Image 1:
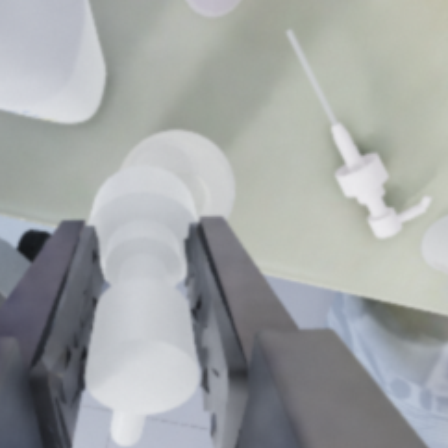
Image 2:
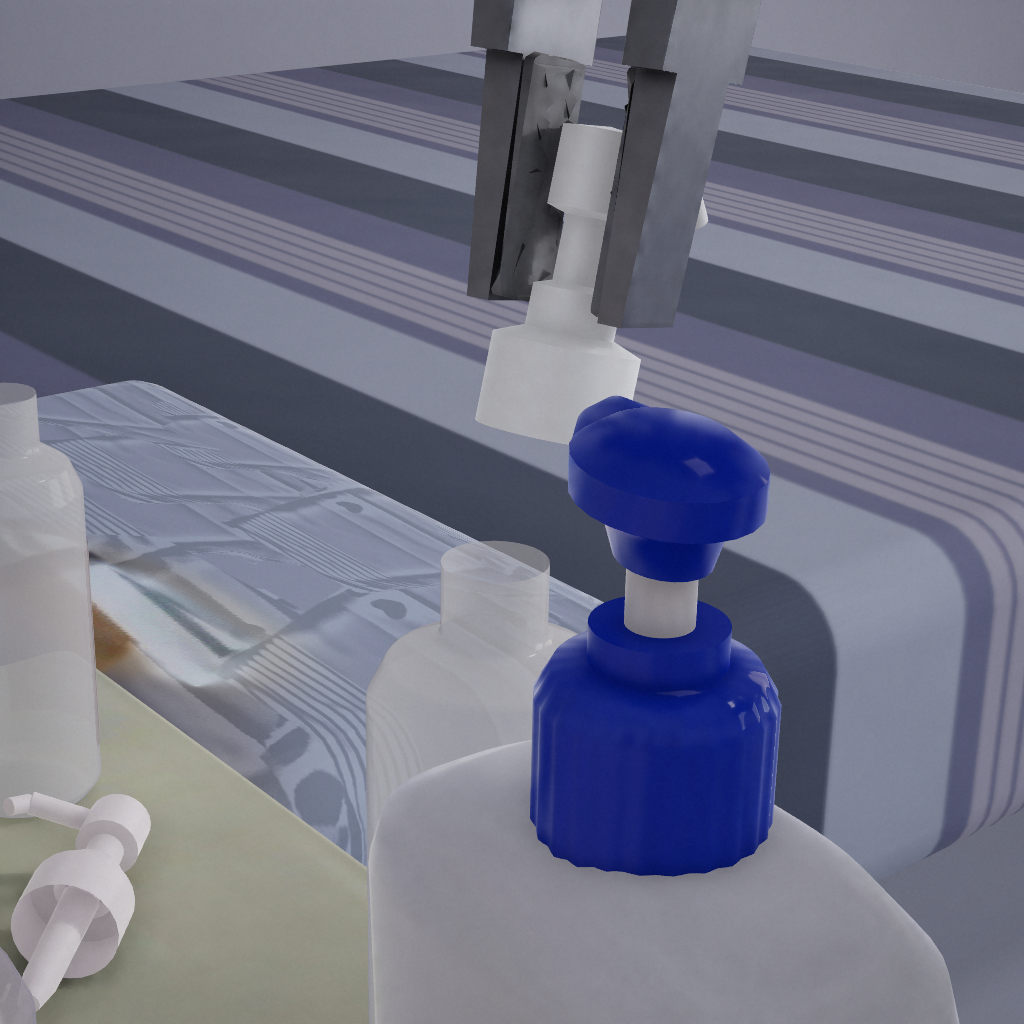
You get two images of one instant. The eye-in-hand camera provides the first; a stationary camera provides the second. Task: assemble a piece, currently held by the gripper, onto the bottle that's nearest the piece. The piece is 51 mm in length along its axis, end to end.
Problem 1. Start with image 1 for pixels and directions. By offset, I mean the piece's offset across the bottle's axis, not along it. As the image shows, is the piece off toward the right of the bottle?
No
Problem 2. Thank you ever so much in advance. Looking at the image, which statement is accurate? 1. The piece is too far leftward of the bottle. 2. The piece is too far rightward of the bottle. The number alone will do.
1
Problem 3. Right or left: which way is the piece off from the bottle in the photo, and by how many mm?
Left, 11.4 mm
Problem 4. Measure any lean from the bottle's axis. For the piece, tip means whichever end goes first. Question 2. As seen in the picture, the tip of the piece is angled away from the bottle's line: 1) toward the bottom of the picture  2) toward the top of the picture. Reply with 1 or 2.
2
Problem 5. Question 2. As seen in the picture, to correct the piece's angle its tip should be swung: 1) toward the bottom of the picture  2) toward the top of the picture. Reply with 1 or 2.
1
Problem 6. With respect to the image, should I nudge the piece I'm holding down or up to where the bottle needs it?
down
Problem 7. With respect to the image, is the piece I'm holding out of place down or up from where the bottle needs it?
up
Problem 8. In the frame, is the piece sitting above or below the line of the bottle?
Above
